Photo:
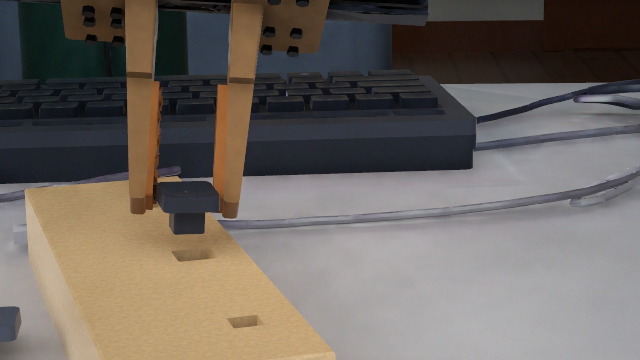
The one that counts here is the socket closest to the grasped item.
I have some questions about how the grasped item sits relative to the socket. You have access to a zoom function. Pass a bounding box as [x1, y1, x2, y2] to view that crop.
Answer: [130, 170, 260, 300]
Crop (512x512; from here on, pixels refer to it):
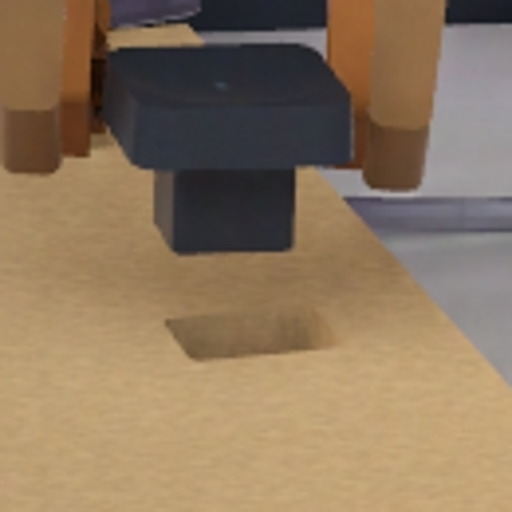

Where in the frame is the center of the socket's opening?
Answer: (252, 333)

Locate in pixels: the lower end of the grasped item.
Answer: (223, 234)

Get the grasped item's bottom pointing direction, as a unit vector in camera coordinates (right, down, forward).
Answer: [-0.05, 0.96, 0.27]

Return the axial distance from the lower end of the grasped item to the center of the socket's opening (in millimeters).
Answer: 7.8 mm

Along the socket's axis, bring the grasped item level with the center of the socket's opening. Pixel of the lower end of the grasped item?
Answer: (226, 341)

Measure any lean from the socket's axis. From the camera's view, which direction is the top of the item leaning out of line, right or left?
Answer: Right

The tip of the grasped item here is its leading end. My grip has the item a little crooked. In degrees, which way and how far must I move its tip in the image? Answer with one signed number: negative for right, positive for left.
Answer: -4°

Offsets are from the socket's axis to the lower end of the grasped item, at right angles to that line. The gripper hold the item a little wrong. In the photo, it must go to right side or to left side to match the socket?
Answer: Right side

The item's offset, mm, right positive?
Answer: -1.8 mm

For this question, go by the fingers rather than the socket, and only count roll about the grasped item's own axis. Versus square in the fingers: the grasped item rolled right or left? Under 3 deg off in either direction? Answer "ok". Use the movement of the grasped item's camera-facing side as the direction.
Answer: Right

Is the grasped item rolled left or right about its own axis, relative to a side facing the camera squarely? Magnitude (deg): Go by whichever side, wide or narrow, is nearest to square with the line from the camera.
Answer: Right, 12 deg

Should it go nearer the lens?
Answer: No

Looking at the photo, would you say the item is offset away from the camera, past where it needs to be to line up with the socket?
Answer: No
